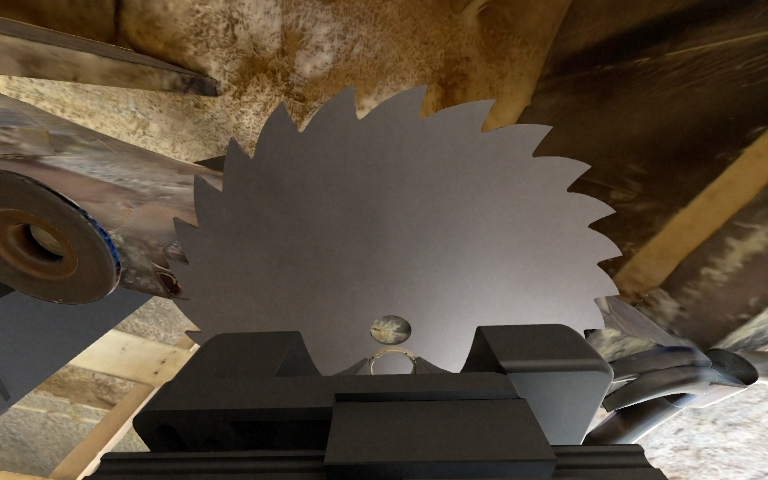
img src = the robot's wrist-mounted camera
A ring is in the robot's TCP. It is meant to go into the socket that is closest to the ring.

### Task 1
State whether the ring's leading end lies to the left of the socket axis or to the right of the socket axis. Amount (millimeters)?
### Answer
Right, 0.8 mm
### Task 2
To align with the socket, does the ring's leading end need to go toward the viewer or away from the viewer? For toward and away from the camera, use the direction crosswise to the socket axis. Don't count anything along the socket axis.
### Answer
Away
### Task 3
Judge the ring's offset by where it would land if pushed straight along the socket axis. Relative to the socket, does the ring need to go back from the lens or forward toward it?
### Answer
Back from the lens, 2.7 mm.
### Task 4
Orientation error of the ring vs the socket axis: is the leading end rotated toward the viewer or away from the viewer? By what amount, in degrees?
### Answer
Away, 6°
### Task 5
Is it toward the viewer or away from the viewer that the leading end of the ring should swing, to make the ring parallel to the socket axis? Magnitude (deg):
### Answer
Toward, 6°
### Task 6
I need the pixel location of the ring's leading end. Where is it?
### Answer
(392, 365)
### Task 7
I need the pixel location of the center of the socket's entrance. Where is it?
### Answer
(390, 331)
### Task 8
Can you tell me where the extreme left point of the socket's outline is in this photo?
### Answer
(369, 331)
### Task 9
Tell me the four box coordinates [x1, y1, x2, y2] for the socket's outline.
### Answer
[369, 315, 411, 345]
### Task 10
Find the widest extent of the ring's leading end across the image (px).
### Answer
49 px
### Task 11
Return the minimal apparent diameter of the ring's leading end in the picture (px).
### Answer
37 px
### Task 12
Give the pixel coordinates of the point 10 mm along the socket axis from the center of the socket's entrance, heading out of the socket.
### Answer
(390, 342)
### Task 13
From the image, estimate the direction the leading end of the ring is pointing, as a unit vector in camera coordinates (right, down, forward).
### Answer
[0.01, -0.35, 0.94]
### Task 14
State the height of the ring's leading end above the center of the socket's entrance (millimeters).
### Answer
29.4 mm
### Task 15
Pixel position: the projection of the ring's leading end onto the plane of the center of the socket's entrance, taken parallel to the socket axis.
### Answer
(391, 328)
